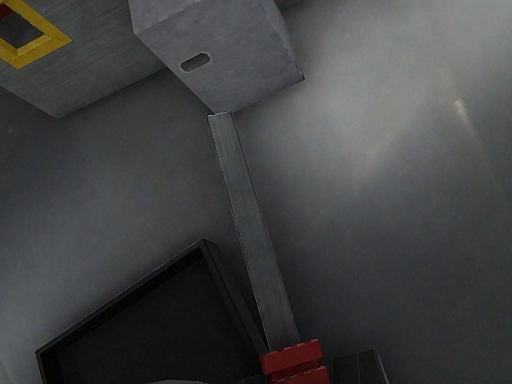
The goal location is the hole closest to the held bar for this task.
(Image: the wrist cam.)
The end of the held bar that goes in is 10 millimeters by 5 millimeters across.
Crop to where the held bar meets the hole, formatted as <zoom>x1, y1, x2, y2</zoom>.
<zoom>90, 30, 300, 240</zoom>
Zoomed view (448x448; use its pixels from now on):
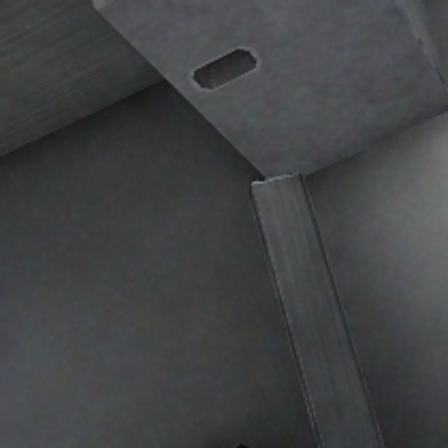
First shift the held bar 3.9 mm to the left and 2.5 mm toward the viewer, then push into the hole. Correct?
Not yet. Swing the held bar's back end 7° toward the viewer, pivoting on its leading end. Turn it 23° anticlockwise, as seen from its back end. Then make that move, and push it straight in.
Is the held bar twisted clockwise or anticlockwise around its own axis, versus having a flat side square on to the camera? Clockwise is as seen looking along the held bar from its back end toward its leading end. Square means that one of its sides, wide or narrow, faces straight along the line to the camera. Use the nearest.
clockwise
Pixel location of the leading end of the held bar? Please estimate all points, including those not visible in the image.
x=274, y=180
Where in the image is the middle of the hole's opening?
x=224, y=69
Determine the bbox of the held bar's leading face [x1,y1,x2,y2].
[246, 168, 302, 192]
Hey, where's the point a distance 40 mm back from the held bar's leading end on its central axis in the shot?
x=335, y=394
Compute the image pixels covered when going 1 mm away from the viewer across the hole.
3.7
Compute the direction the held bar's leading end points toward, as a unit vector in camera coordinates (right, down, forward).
[-0.27, -0.91, 0.30]
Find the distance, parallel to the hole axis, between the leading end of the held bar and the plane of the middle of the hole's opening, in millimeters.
23.9 mm
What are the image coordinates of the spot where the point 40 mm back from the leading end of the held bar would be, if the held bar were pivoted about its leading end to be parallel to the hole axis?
x=326, y=386
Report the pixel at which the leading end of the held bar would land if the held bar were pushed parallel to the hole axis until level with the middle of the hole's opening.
x=247, y=73
